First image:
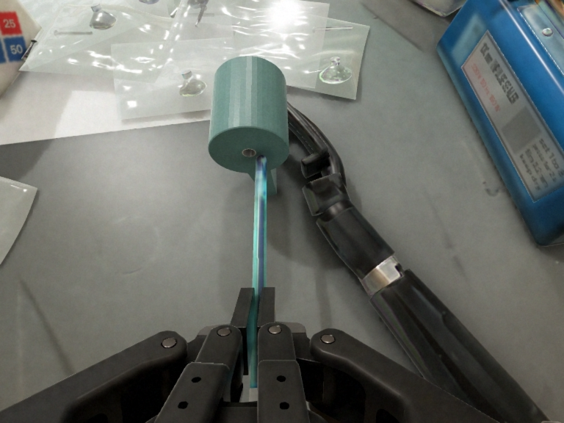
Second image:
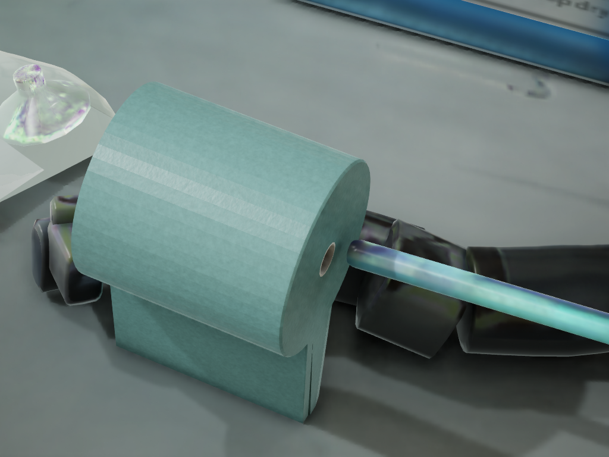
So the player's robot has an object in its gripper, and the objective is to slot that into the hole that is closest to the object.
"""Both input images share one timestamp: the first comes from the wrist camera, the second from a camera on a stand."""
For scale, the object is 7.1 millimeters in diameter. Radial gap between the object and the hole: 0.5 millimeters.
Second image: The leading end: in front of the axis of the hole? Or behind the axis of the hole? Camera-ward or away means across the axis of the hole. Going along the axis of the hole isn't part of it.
Behind
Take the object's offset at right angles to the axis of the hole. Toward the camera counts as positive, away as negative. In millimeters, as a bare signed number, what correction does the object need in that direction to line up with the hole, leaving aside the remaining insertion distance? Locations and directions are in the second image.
7
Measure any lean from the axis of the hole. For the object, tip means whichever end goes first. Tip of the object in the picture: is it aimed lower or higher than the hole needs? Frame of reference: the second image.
lower
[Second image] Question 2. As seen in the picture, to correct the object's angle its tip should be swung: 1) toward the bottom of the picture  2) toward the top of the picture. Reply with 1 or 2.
2
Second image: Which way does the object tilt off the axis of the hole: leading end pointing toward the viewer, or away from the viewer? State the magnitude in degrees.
Away, 4°
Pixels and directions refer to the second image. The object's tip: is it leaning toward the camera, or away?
away
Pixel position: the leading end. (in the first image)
[261, 157]
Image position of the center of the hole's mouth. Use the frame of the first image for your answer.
[249, 152]
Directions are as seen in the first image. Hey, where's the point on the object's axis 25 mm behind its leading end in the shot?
[260, 189]
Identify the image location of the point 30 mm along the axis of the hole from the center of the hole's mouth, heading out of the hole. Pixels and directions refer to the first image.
[248, 193]
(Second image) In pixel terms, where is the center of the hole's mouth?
[327, 259]
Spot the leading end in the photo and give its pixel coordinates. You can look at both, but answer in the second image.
[350, 251]
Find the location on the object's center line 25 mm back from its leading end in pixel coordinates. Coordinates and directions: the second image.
[443, 279]
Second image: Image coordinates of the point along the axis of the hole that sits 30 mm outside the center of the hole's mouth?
[439, 303]
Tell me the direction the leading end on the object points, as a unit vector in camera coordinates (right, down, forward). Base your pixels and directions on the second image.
[-0.91, -0.27, 0.32]
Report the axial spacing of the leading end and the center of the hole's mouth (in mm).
3 mm
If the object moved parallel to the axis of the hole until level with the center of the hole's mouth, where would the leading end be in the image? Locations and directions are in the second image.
[339, 247]
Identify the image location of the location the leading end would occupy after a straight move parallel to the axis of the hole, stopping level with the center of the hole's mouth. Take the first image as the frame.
[261, 153]
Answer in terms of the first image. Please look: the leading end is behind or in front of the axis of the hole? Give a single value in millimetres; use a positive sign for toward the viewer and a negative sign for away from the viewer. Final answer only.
-1
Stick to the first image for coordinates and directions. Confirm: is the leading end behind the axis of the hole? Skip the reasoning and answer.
Yes
